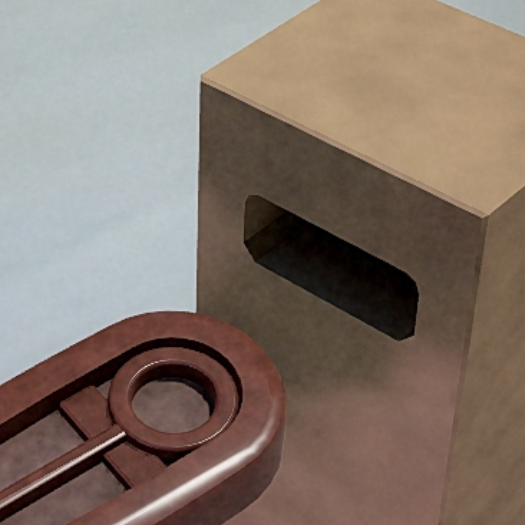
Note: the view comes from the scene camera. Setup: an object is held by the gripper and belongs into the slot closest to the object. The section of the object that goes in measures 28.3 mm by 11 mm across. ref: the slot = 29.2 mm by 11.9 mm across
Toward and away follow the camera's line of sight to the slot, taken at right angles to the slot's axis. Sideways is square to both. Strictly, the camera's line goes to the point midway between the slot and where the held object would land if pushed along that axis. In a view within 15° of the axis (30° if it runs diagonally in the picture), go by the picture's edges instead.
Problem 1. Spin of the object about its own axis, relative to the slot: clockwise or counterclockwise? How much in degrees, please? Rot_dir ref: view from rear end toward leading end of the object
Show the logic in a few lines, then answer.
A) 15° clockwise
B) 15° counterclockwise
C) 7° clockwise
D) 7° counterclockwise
Across its leading end, its midline runs from (230, 334) to (291, 397)
Matched to the slot, that would run from (230, 339) to (292, 393)
So it's rolled about 7° clockwise
=> C

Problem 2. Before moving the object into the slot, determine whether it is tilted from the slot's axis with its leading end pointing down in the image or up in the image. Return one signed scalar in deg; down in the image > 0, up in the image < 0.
+7

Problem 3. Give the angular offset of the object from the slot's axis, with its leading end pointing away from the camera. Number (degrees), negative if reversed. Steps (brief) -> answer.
If it were straight, the object would be seen about 54° from end-on
It's seen about 64° from end-on
Its rear end leans 64 - 54 = 10° away from the camera, so its leading end points towards the camera
=> -10

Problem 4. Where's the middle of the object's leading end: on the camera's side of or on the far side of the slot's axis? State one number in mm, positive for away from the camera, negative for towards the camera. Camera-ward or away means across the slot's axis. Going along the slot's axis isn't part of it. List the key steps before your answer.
Leading end at (260, 365), slot at (327, 267)
Gap along the axis ≈ 20.7 mm
Pushed straight in, it lands at (359, 287)
Its miss has a component of 12.5 px towards the camera
Scale that way ≈ 4.77 px/mm
Offset = 12.5 / 4.77 = 2.6 mm
=> -2.6

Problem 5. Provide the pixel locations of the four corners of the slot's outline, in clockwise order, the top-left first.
(245, 188), (420, 280), (412, 349), (242, 255)

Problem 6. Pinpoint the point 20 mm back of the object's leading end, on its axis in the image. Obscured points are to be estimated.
(133, 440)

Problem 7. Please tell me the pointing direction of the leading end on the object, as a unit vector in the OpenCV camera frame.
[0.81, -0.42, 0.41]

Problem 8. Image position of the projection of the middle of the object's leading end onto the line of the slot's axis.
(228, 343)
